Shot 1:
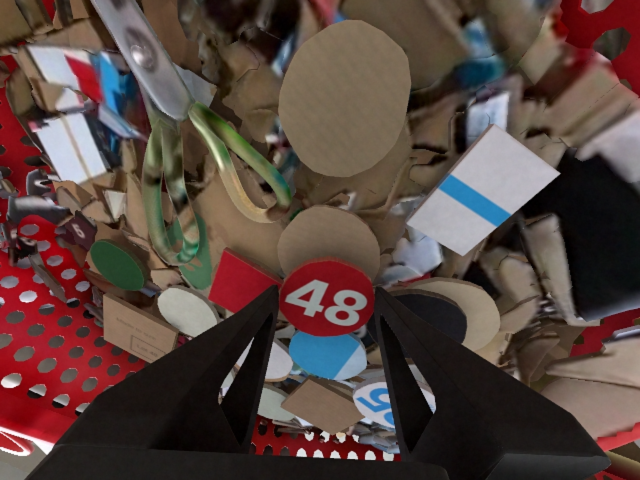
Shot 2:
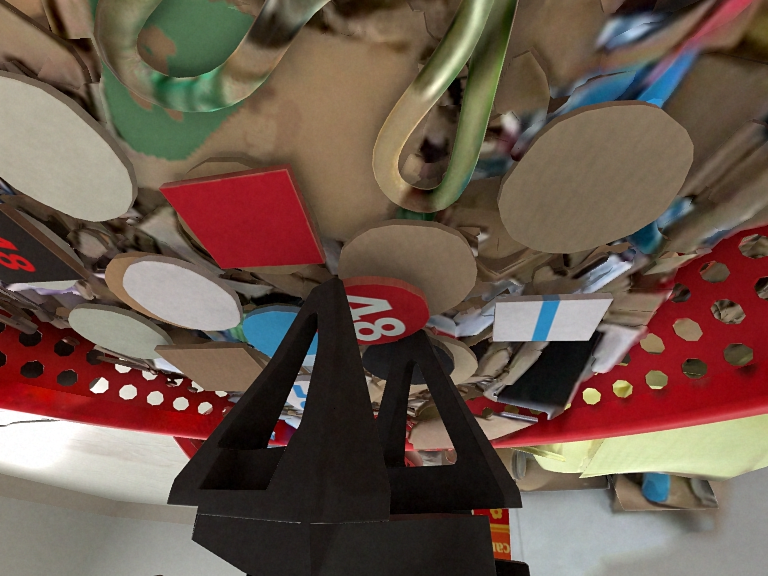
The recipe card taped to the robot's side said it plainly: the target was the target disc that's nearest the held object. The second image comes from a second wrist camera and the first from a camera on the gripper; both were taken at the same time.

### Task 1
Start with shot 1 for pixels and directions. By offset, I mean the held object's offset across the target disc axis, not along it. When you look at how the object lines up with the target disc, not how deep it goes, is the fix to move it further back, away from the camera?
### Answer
No

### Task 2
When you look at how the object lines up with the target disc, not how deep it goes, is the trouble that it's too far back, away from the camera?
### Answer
Yes

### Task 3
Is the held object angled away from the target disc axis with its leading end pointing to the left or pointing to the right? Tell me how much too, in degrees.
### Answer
Left, 9°

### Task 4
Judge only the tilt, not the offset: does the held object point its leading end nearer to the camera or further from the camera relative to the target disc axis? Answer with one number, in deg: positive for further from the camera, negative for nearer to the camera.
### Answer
+2

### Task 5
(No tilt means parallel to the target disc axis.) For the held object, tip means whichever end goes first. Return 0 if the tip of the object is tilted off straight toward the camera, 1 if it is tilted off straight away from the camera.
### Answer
1
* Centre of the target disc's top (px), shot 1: (327, 258)
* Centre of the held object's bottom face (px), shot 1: (326, 298)
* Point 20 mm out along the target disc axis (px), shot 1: (321, 280)
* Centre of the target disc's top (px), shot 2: (406, 279)
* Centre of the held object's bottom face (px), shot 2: (367, 311)
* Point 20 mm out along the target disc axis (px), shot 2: (404, 316)
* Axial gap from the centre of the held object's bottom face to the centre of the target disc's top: 7.9 mm
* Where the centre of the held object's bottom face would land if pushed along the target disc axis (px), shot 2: (369, 297)
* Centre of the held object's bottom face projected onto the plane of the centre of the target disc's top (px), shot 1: (328, 289)

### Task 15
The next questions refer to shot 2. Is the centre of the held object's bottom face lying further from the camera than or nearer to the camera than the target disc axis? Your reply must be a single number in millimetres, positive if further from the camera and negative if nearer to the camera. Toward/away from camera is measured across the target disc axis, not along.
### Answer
+15.6

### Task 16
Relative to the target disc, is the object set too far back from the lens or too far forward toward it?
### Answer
Too far back from the lens, 15.6 mm.

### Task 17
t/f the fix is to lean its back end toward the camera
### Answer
true

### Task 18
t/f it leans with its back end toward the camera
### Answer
false
